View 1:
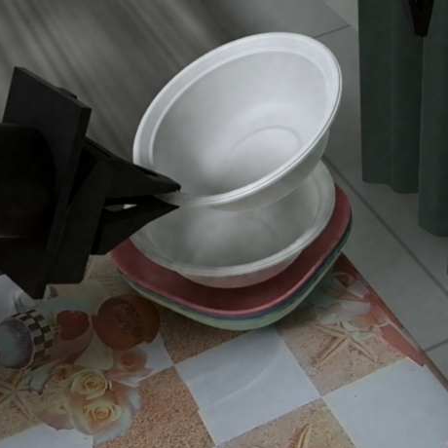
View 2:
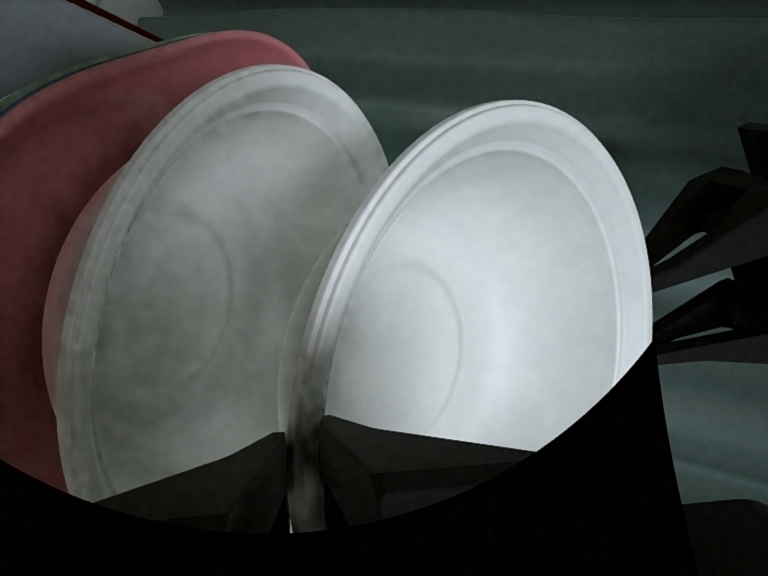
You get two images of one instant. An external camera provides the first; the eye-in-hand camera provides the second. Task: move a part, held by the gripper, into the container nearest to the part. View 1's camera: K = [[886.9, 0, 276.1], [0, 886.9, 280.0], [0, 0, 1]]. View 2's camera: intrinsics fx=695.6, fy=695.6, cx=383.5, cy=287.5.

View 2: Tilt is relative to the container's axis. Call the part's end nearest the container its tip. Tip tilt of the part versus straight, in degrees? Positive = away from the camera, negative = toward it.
+19°
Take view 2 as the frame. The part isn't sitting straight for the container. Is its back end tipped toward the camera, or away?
Toward
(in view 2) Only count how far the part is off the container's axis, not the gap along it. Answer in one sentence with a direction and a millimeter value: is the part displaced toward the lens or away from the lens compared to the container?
It is displaced 24.1 mm away from the lens.
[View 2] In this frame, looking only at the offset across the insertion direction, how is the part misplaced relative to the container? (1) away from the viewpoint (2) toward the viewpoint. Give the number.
1
